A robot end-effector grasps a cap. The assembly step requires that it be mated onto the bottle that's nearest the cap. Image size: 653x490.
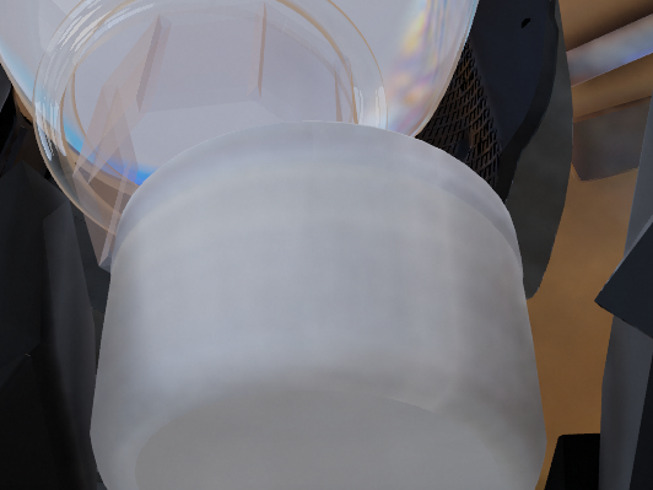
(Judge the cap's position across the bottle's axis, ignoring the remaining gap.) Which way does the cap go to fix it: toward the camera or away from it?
Away from the camera, 1 mm.
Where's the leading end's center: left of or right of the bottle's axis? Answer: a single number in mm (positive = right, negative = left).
7
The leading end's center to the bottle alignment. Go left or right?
left
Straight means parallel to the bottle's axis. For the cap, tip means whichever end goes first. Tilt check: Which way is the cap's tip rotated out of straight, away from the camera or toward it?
The tip is rotated 12° toward the camera.
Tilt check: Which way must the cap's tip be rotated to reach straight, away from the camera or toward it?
The tip must be rotated 12° away from the camera.
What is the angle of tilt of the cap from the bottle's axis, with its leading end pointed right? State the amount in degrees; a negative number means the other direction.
-1
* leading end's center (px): (314, 255)
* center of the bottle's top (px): (222, 209)
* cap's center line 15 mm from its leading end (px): (315, 447)
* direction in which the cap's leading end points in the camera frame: [0.04, -0.65, 0.76]
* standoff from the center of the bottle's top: 6 mm
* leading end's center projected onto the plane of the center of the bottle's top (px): (313, 207)
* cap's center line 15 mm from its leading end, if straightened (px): (315, 417)
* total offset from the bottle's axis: 7 mm
